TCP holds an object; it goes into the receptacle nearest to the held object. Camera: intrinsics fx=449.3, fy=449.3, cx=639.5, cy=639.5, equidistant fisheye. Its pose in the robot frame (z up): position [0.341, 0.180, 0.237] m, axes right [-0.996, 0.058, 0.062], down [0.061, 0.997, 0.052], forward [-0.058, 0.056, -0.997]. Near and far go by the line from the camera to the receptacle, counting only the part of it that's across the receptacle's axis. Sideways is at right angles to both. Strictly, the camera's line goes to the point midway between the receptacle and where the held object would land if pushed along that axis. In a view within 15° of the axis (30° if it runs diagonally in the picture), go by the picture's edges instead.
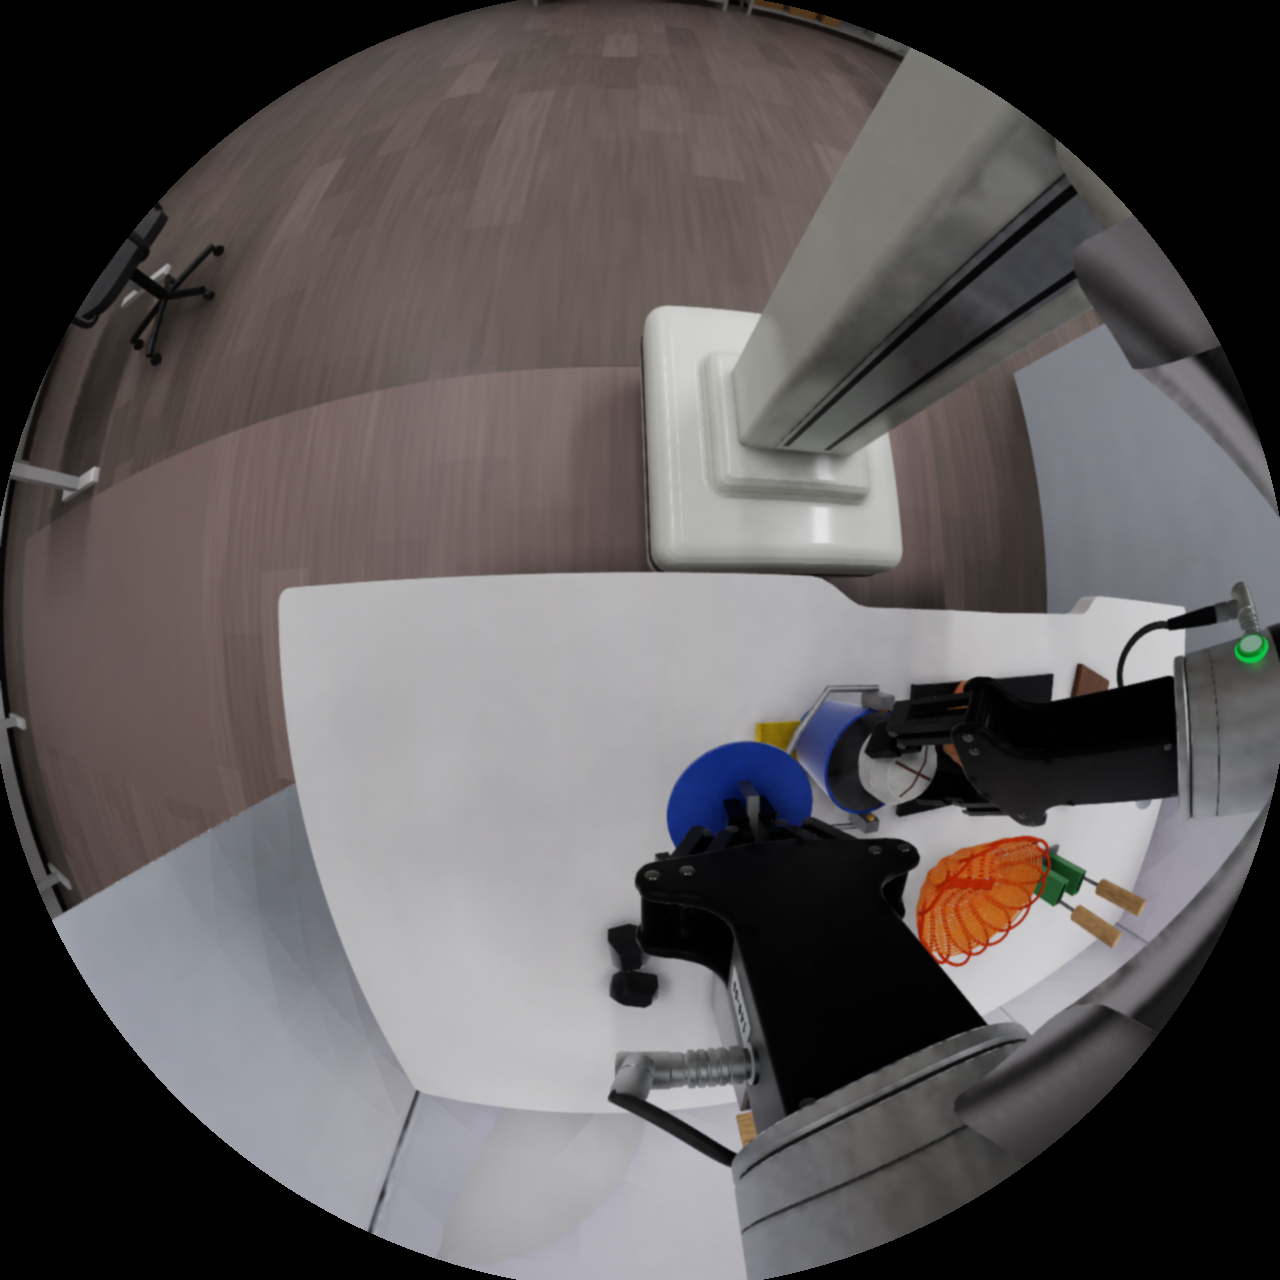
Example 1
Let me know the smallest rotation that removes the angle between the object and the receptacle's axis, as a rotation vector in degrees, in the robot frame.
[1, 0, 0]
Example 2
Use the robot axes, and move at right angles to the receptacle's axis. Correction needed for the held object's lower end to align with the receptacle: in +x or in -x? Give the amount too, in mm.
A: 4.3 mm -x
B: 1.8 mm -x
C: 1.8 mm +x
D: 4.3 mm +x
C
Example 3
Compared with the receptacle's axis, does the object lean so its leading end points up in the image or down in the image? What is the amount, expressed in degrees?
up, 1.2°
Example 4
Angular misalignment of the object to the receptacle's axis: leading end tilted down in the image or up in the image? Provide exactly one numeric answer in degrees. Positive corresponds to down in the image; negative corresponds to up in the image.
-1.2
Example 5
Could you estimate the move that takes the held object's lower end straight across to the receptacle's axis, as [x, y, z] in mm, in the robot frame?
[1.8, 7.5, 0.0]
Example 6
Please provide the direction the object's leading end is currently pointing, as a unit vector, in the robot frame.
[-0.01, -0.02, -1.00]
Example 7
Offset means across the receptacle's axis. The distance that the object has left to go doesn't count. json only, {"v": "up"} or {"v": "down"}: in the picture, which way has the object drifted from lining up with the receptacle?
{"v": "up"}
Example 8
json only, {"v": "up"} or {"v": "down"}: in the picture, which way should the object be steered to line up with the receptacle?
{"v": "down"}
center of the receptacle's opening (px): [872, 763]
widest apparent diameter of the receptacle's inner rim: 105 px
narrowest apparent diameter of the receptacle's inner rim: 78 px
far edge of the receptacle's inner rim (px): [904, 780]
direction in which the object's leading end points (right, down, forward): [-0.06, -0.07, 1.00]
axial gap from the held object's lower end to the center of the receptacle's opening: 9.6 mm
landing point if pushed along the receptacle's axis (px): [875, 750]
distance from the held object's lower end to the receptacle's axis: 7.8 mm
